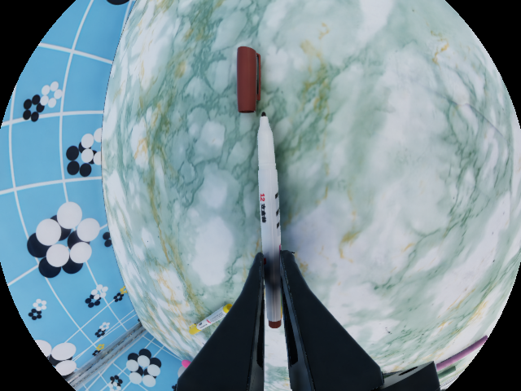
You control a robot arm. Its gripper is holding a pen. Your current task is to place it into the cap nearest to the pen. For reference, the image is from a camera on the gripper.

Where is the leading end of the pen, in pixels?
[263, 111]

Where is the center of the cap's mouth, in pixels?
[246, 111]

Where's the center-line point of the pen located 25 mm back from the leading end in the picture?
[266, 155]

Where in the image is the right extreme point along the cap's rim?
[254, 111]

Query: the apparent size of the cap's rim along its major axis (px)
16

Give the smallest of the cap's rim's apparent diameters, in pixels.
2

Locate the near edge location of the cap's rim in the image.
[246, 110]

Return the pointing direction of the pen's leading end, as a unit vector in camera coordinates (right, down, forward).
[-0.06, -1.00, -0.06]

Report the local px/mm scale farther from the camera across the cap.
0.3

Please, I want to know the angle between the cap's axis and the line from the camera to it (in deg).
81

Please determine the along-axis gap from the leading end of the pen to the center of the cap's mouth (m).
0.001

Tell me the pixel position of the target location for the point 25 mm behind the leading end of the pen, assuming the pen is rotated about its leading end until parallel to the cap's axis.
[263, 156]

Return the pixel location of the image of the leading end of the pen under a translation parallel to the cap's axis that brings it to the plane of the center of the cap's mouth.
[263, 109]

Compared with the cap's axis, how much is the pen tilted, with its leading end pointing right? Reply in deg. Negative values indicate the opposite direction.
-3

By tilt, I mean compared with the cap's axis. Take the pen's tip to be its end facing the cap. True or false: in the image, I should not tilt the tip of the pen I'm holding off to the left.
True

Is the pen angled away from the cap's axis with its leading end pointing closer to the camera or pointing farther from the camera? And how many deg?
14° farther

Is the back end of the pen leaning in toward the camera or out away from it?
toward

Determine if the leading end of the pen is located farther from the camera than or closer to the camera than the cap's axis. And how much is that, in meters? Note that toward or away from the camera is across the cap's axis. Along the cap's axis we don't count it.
Can't tell exactly from this view: somewhere between 0.011 m closer and 0.005 m farther. A closer look or another angle would help.

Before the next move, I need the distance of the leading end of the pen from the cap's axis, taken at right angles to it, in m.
0.011
